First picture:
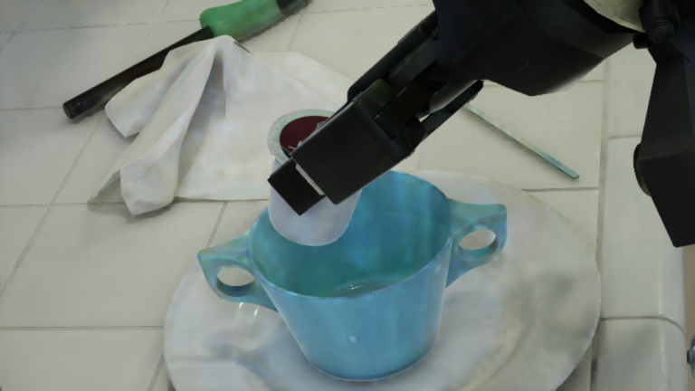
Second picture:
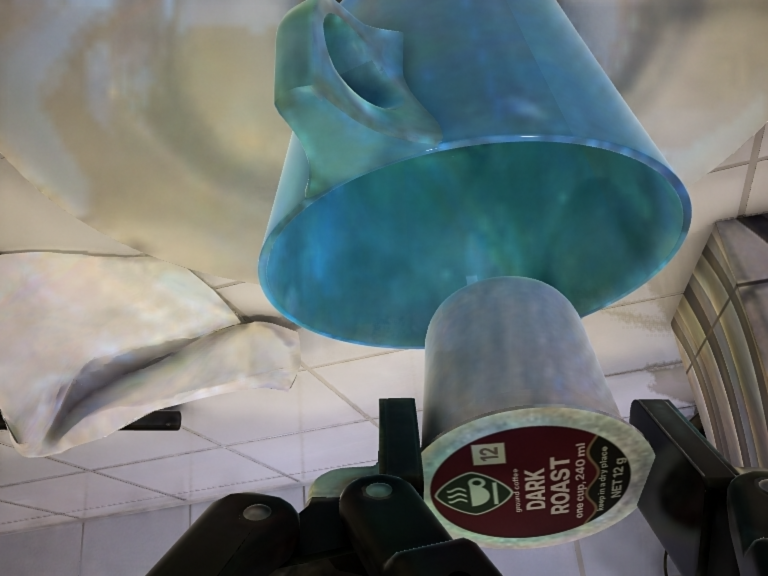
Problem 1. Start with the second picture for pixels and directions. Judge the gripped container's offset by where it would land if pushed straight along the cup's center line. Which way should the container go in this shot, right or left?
It should go left.

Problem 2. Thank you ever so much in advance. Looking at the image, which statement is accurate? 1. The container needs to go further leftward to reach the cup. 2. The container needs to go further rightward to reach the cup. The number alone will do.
1

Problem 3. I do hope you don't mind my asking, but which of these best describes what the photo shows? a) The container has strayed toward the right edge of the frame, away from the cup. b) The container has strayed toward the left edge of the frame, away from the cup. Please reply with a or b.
a

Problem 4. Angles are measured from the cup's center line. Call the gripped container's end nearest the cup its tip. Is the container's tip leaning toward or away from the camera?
It's leaning away from the camera.

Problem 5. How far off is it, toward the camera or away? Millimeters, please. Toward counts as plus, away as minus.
-18.1 mm

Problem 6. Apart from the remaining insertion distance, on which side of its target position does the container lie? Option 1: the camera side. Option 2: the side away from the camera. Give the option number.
2

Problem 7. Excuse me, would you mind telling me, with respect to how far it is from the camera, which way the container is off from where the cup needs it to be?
Too far from the camera
